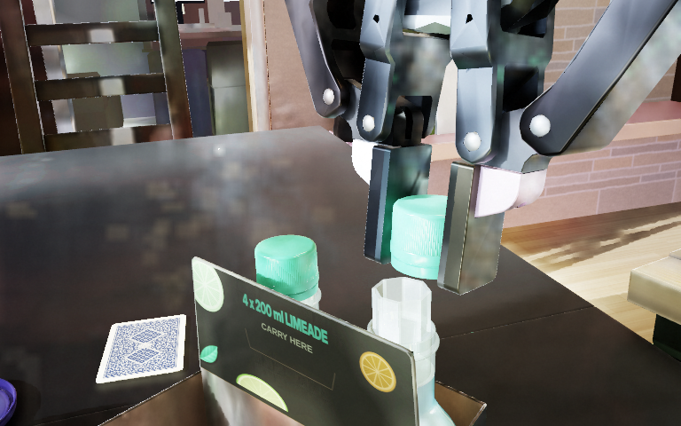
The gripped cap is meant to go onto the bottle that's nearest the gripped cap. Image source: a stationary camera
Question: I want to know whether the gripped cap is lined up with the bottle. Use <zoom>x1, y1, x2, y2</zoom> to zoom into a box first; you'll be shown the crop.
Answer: <zoom>300, 150, 550, 400</zoom>
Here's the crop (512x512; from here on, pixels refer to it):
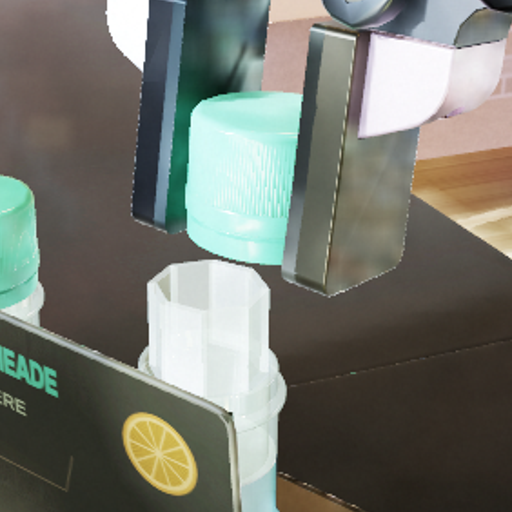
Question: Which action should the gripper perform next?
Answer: Swing the gripped cap's back end 2° left and 3° toward the camera, pivoting on its lower end. Move the gripped cap 9.3 mm left and 11.0 mm away from the camera. Then slide it straight on.
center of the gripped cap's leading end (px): [266, 233]
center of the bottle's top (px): [207, 285]
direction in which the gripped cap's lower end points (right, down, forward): [-0.01, 0.96, 0.29]
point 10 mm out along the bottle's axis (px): [207, 231]
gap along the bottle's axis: 14.9 mm
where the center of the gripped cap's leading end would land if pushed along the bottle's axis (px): [265, 318]
